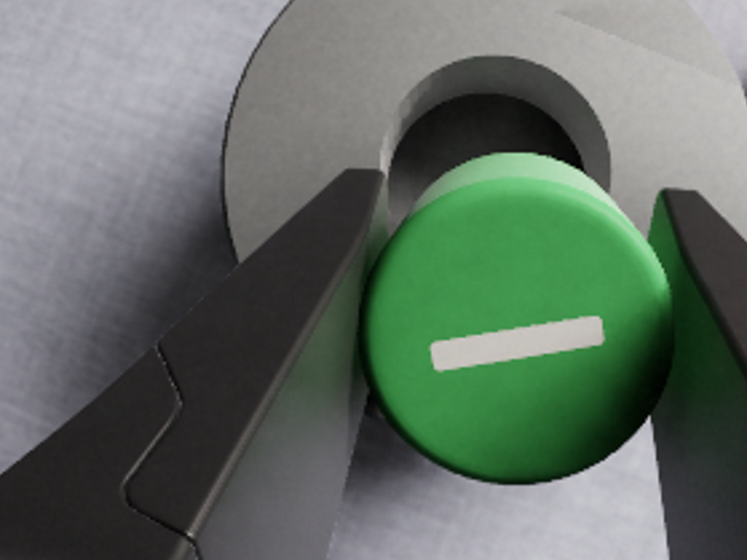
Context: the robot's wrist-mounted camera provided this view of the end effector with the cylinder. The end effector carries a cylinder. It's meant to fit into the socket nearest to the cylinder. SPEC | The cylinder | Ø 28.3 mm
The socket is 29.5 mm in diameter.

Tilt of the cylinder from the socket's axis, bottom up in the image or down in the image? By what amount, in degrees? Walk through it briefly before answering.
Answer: Bottom at [514, 272]
20 mm back along its center line: [516, 315]
If it were straight, that would be at [534, 253]
The difference has a component of 61.2 px down in the image
At about 10.39 px/mm, that's 61.2 / 10.39 = 5.9 mm
Its upper end leans asin(5.9 / 20) = 17° that way, so its bottom points up in the image
So: Up, 17 degrees

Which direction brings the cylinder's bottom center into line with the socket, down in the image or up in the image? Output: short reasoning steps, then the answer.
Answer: Bottom at [514, 272], socket at [497, 165]
Gap along the axis ≈ 6.5 mm
Pushed straight in, it lands at [509, 276]
Its miss has a component of 111.2 px down in the image
Scale that way ≈ 7.88 px/mm
Offset = 111.2 / 7.88 = 14.1 mm
So: Up

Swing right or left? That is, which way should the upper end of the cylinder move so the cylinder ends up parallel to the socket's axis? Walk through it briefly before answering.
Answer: Bottom at [514, 272]
20 mm back along its center line: [516, 315]
If it were straight, that would be at [534, 253]
The difference has a component of 17.9 px left
At about 10.33 px/mm, that's 17.9 / 10.33 = 1.7 mm
Its upper end leans asin(1.7 / 20) = 5° that way, so its bottom points right
So: Right
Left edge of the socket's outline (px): [380, 165]
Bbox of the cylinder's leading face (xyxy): [395, 151, 633, 385]
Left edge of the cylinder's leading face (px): [394, 269]
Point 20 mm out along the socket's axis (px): [511, 126]
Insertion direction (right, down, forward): [0.00, 0.05, 1.00]
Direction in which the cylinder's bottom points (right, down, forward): [0.08, -0.25, 0.97]
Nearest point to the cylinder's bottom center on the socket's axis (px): [501, 154]
